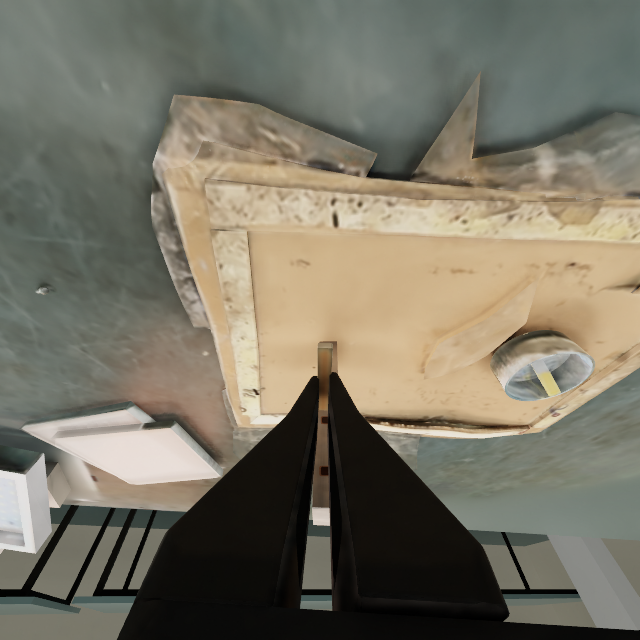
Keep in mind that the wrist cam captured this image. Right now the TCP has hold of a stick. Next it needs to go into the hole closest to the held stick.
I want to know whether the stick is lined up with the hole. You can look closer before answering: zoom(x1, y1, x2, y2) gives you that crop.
zoom(270, 360, 370, 460)
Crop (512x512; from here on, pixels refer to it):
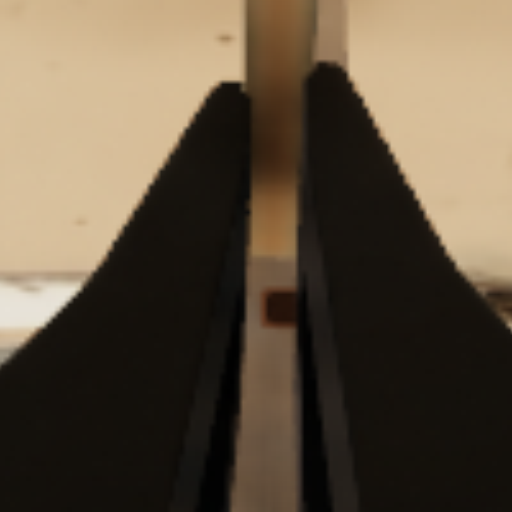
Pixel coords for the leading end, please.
[272, 245]
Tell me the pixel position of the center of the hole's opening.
[296, 308]
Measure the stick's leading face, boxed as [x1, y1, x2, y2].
[241, 230, 303, 261]
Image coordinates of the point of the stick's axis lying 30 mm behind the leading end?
[279, 44]
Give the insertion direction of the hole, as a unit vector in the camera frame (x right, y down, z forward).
[0.00, 0.76, 0.65]
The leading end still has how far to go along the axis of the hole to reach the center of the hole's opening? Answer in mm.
20 mm
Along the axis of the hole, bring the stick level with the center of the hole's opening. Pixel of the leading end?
[271, 350]
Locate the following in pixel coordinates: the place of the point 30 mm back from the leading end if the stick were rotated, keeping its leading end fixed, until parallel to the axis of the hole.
[275, 37]
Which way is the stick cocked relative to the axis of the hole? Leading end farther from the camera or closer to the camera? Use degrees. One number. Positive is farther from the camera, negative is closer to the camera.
1
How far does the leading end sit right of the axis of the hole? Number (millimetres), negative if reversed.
-2
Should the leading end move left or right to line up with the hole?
Right
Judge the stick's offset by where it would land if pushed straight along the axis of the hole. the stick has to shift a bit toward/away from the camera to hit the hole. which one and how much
away, 5 mm
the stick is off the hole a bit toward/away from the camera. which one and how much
toward, 5 mm
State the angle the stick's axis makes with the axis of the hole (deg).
1°
